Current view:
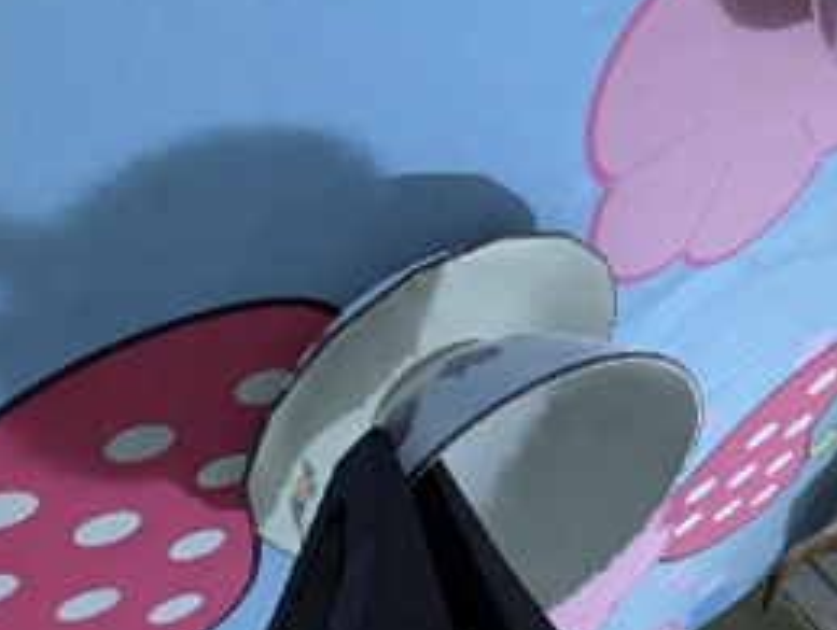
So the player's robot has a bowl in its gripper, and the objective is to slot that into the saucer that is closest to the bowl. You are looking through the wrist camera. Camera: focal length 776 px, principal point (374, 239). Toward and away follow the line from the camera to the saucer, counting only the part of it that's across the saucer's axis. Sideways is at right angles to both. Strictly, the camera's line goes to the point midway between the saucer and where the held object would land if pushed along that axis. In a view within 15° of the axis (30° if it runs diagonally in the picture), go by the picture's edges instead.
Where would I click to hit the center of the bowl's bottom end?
(444, 404)
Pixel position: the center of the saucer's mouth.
(448, 412)
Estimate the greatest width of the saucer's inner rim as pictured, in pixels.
429 px
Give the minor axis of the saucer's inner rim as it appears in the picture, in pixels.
211 px
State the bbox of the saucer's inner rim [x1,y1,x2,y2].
[250, 242, 610, 555]
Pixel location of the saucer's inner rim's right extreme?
(610, 282)
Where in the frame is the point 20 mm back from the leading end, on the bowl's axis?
(489, 464)
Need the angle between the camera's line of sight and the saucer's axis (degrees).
62°
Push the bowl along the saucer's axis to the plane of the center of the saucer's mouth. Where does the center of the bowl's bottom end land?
(430, 386)
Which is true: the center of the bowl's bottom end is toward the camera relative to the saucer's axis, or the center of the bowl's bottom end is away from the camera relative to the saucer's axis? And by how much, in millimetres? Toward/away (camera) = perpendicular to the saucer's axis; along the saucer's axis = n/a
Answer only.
Toward, 16 mm
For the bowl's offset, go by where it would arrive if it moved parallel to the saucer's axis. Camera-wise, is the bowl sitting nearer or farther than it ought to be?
nearer
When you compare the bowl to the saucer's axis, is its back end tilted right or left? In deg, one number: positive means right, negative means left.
-1
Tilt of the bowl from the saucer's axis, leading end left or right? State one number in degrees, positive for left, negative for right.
-1
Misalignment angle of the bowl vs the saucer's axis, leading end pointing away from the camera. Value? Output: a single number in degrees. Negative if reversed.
5
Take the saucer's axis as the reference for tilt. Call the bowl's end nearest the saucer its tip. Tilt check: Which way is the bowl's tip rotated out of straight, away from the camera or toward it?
The tip is rotated 5° away from the camera.
